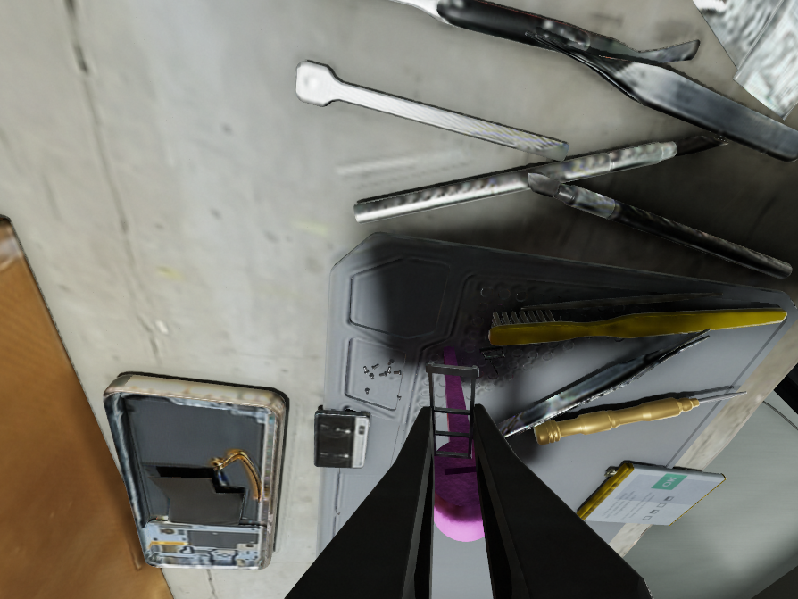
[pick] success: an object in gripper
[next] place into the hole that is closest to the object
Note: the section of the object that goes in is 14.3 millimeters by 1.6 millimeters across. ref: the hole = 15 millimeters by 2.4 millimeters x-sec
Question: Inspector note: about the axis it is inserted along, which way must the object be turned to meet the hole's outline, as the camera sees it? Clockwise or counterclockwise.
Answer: counterclockwise
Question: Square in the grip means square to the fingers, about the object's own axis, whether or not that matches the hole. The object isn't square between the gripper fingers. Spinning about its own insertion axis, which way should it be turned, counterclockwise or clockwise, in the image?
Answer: counterclockwise
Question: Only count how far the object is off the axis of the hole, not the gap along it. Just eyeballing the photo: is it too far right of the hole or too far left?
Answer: It's too far left.
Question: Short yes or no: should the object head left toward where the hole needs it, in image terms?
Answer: No
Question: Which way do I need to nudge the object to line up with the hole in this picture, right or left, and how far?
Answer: Right, 4.7 mm
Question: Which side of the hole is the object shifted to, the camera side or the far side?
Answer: The far side, 3.4 mm.
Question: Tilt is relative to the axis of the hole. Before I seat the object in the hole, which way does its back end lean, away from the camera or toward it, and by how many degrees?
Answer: Away from the camera, by 5 degrees.
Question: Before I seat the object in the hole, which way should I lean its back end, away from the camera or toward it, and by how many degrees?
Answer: Toward the camera, by 5 degrees.
